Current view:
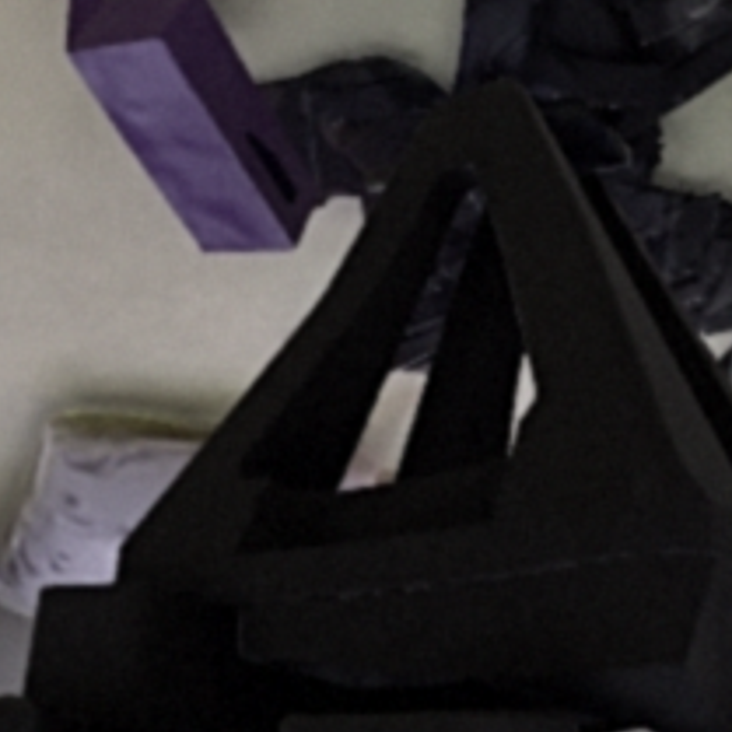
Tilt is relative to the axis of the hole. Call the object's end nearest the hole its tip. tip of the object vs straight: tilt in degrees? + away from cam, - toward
+10°
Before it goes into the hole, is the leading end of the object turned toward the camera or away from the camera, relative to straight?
away
